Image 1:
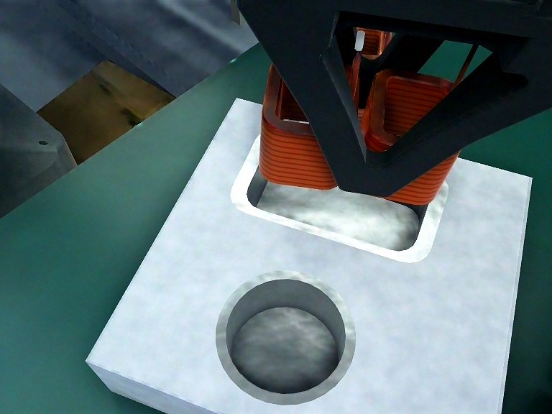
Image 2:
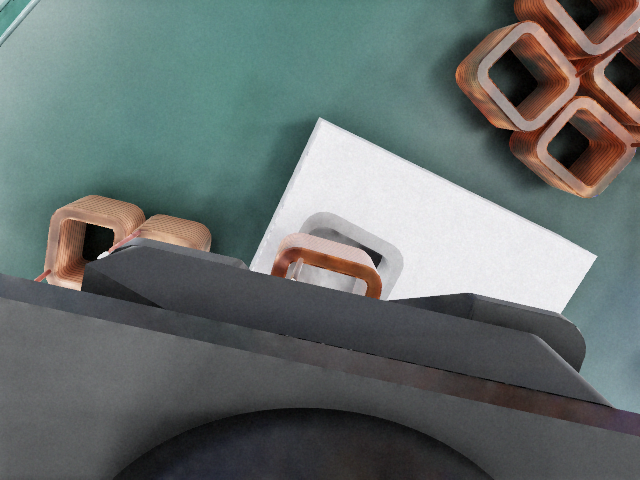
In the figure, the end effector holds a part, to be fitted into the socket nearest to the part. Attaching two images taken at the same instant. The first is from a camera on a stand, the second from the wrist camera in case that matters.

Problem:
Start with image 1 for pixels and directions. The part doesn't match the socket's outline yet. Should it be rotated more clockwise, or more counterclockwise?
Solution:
It should be rotated more clockwise.
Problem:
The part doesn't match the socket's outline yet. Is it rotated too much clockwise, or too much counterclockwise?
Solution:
It's rotated too much counterclockwise.
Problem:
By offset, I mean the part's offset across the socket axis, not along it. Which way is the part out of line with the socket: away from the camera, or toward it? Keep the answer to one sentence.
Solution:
It is out of line away from the camera.
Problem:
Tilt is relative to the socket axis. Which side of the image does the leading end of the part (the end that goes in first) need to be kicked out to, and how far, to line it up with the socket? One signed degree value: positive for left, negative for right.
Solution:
-3.6°
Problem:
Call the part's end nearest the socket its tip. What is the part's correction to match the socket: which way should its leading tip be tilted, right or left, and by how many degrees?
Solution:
Right, 3.6 degrees
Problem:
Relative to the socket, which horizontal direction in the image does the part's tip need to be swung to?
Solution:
Right
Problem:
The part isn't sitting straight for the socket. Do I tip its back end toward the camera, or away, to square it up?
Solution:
Toward
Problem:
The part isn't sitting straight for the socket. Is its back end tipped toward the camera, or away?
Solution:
Away
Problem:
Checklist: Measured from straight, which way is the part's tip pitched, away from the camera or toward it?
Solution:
The tip is pitched 1.9° toward the camera.
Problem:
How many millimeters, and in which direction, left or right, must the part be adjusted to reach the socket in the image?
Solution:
1.3 mm, left
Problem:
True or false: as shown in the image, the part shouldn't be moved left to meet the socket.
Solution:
False
